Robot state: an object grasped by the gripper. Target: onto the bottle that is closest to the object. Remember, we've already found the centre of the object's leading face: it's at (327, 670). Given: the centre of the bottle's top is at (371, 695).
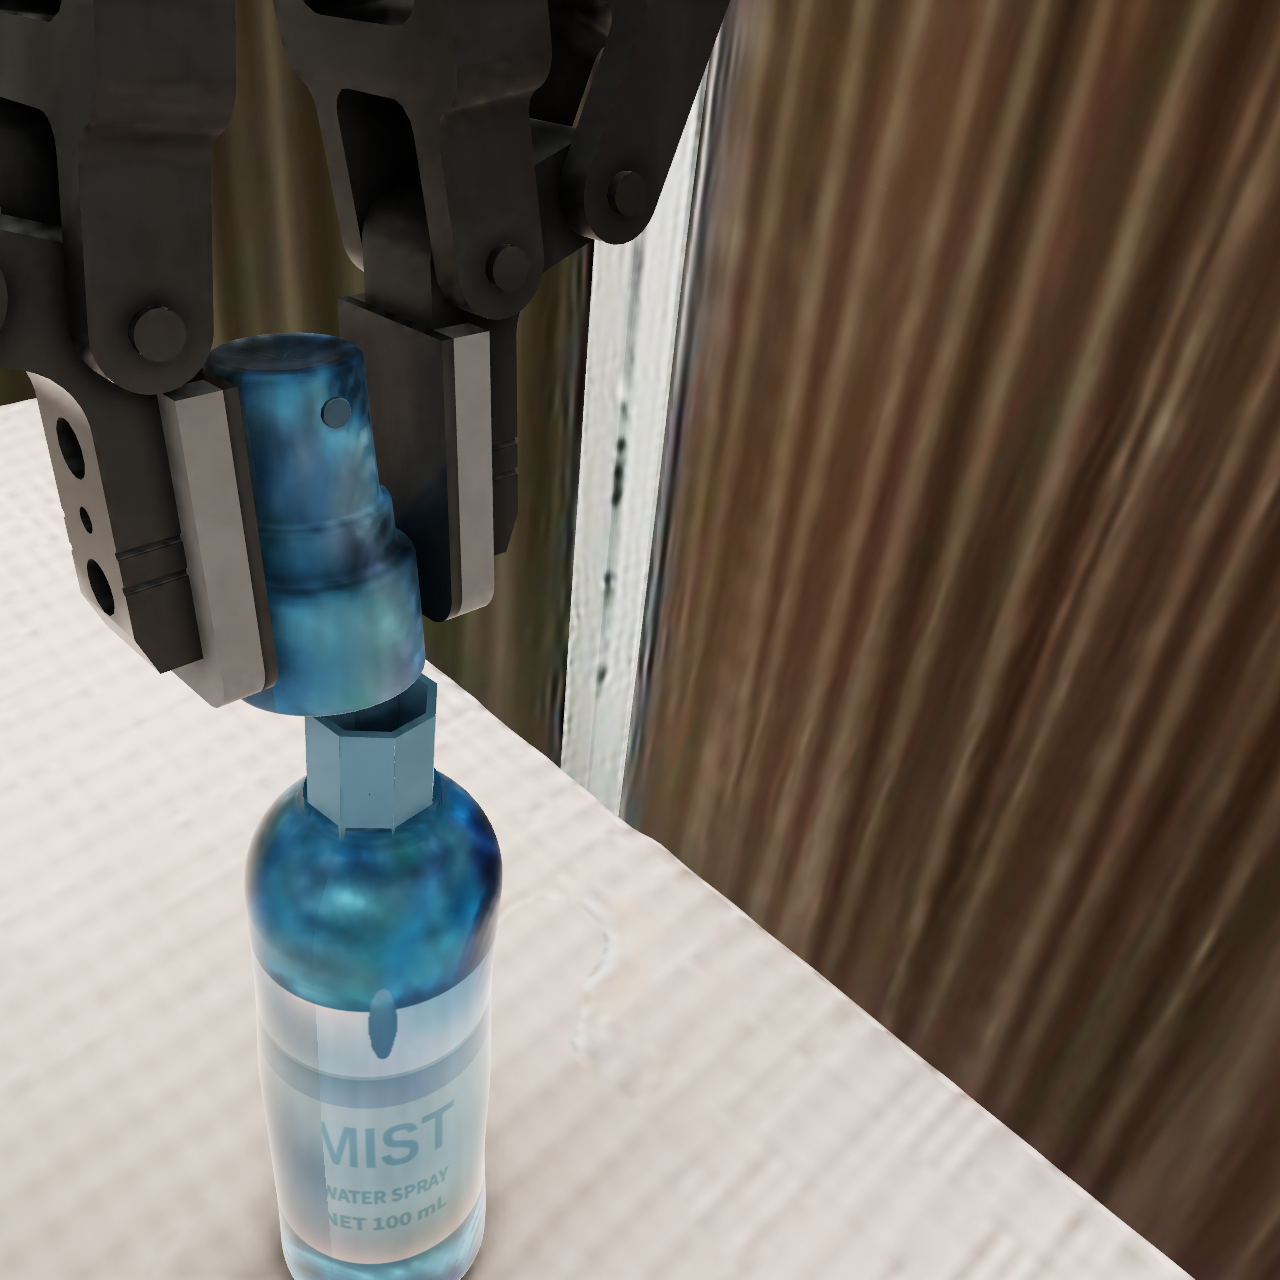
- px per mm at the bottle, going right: 7.3
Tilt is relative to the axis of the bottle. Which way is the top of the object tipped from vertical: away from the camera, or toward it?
away
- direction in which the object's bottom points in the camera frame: [-0.03, 0.87, 0.49]
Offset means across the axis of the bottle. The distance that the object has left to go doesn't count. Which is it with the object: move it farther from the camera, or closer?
Move it farther from the camera, 9 mm.
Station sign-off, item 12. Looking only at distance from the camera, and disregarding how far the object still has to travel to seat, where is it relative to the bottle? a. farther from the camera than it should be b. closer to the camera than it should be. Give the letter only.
b
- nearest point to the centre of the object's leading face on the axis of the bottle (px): (370, 627)
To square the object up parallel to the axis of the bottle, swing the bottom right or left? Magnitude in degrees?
3° left
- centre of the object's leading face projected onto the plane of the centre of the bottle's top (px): (330, 740)
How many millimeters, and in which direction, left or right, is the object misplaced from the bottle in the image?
6 mm, left
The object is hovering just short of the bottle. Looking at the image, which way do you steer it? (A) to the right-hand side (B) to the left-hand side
A
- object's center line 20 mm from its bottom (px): (312, 527)
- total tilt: 7°
